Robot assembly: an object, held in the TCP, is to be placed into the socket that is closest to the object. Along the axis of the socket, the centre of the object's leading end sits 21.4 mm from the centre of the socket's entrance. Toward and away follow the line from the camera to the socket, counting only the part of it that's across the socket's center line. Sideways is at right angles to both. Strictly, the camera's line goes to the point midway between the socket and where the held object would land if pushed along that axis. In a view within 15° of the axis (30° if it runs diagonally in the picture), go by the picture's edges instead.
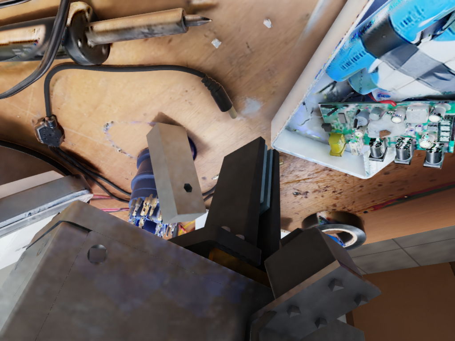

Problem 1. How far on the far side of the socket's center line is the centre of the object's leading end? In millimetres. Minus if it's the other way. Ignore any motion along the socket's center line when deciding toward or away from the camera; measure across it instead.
3

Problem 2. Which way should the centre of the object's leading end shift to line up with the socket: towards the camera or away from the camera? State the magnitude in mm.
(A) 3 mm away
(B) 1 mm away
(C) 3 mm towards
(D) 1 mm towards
C

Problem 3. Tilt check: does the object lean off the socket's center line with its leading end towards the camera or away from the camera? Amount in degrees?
Unclear from this view: somewhere between 23.0 degrees towards and 9.0 degrees away. I'd look again from closer, or from another side.
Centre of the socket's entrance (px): (188,187)
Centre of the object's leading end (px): (211,179)
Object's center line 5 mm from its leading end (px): (216,176)
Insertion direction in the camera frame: [-0.63, 0.43, 0.65]
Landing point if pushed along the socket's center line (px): (194,191)
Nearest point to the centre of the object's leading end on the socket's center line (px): (205,175)
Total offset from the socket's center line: 6 mm
